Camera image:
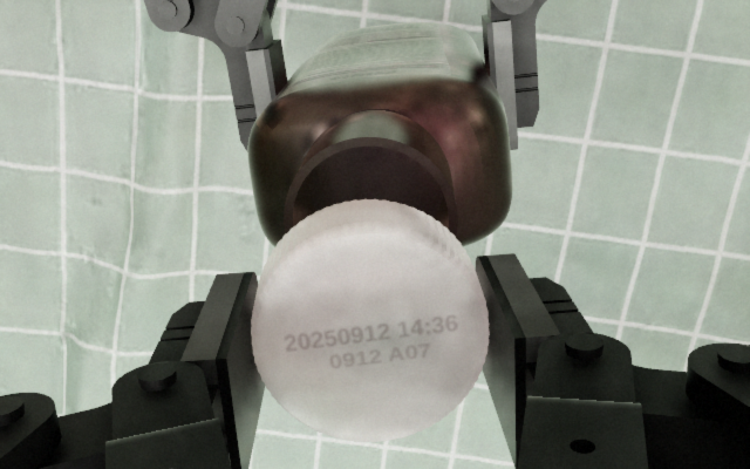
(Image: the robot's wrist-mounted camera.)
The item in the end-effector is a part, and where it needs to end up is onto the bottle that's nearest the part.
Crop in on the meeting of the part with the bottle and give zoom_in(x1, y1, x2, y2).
zoom_in(60, 19, 510, 469)
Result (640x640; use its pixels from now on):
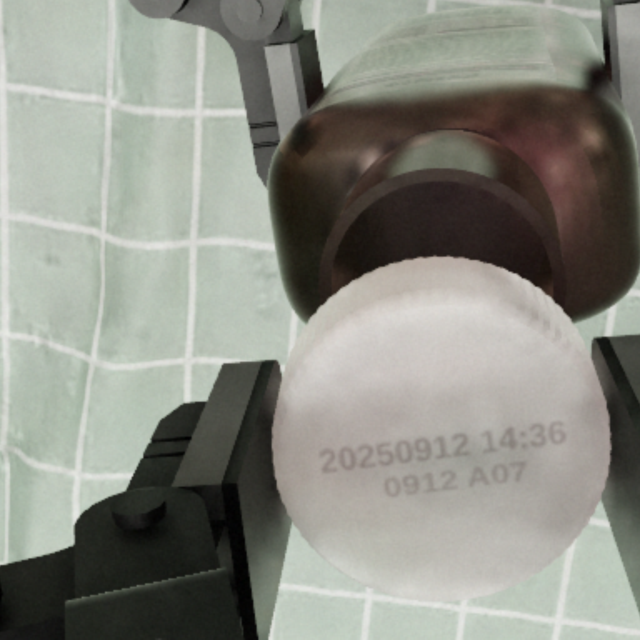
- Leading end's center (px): (439, 407)
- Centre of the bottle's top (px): (441, 289)
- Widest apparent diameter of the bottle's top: 247 px
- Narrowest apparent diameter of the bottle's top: 230 px
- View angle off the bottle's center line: 19.7 deg
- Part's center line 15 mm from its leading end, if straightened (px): (431, 460)

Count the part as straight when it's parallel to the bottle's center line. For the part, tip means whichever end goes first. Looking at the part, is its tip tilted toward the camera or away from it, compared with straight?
away

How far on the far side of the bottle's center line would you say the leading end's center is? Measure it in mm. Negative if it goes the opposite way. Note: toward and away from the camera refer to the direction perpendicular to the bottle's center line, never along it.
11.1

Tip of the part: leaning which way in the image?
Left

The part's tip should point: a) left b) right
b
